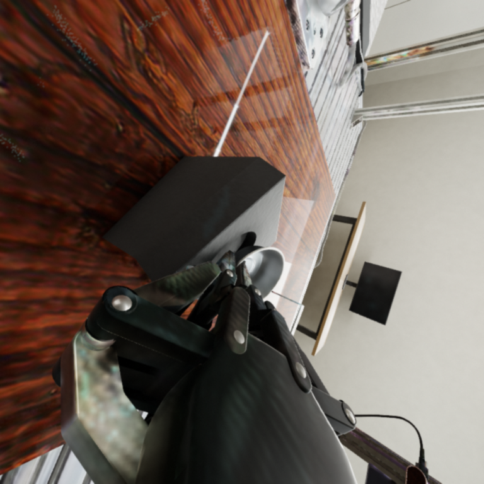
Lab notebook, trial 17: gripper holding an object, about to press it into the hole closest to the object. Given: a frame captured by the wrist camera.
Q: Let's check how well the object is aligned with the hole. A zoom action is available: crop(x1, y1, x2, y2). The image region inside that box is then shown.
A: crop(180, 190, 300, 310)
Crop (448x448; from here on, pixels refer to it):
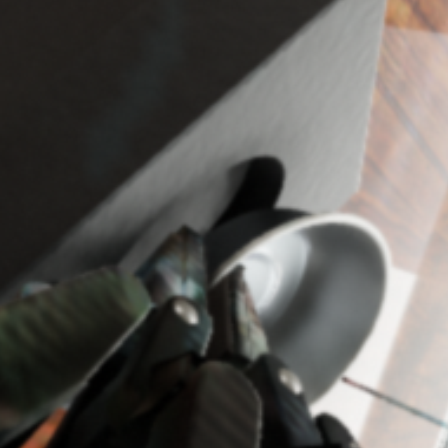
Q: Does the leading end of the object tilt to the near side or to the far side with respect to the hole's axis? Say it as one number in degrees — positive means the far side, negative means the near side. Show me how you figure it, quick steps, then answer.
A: If it were straight, the object would be seen about 76° from end-on
It's seen about 53° from end-on
Its tail end leans 76 - 53 = 23° to the near side, so its leading end points to the far side
=> +23
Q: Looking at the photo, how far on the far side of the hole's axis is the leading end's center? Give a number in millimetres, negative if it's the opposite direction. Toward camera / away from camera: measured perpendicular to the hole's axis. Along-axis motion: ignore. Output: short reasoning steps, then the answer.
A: Leading end at (233, 293), hole at (192, 255)
Gap along the axis ≈ 12.4 mm
Pushed straight in, it lands at (203, 262)
Its miss has a component of 13.0 px to the far side
Scale that way ≈ 1.13 px/mm
Offset = 13.0 / 1.13 = 11.5 mm
=> +11.5
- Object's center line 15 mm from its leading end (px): (265, 326)
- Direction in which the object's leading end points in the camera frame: [-0.55, -0.49, 0.68]
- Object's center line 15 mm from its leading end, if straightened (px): (271, 332)
